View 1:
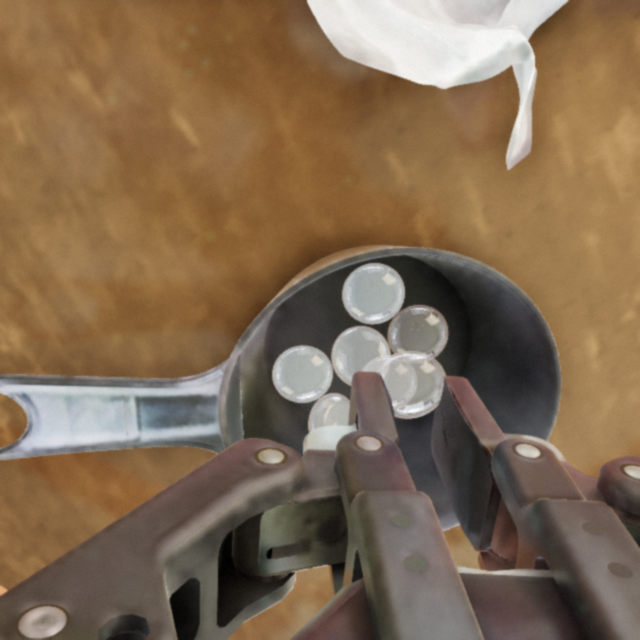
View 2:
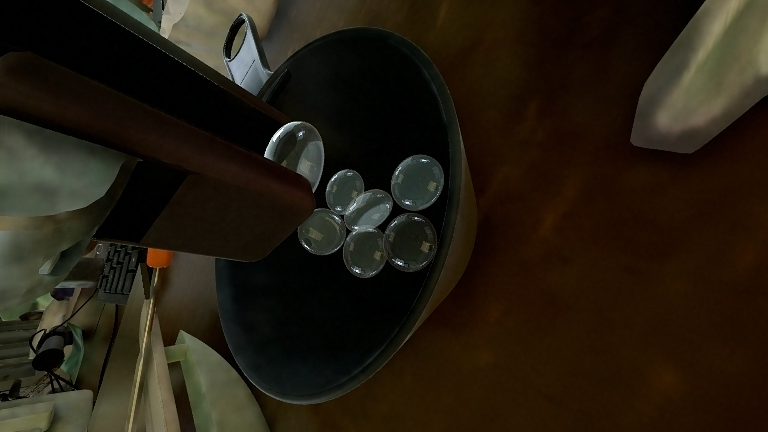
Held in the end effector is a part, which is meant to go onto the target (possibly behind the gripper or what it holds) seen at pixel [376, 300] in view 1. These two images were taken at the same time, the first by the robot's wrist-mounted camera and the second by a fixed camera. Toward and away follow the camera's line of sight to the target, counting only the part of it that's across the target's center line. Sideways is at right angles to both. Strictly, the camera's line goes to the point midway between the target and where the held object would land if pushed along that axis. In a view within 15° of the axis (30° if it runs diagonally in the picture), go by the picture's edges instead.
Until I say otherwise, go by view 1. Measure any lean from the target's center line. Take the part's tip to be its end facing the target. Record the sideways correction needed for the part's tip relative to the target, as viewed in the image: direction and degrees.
Left, 8°
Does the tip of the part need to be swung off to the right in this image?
No.
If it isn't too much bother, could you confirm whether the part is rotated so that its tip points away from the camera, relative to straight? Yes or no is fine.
No
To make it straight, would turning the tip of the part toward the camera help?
No
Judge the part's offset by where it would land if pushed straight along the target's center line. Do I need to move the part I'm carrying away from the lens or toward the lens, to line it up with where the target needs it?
I need to move it toward the lens.
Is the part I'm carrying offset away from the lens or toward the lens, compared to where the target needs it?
It's offset away from the lens.
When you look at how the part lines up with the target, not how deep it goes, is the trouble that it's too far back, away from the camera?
Yes
